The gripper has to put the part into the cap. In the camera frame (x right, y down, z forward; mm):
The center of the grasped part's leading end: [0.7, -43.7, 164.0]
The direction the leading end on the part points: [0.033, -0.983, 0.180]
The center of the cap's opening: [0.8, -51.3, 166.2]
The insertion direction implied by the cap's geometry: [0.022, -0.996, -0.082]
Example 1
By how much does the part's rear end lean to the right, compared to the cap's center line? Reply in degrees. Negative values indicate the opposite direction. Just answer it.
-1
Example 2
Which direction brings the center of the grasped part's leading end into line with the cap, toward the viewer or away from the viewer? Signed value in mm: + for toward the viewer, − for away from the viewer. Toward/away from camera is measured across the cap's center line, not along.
-3
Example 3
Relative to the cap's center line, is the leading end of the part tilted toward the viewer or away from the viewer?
away
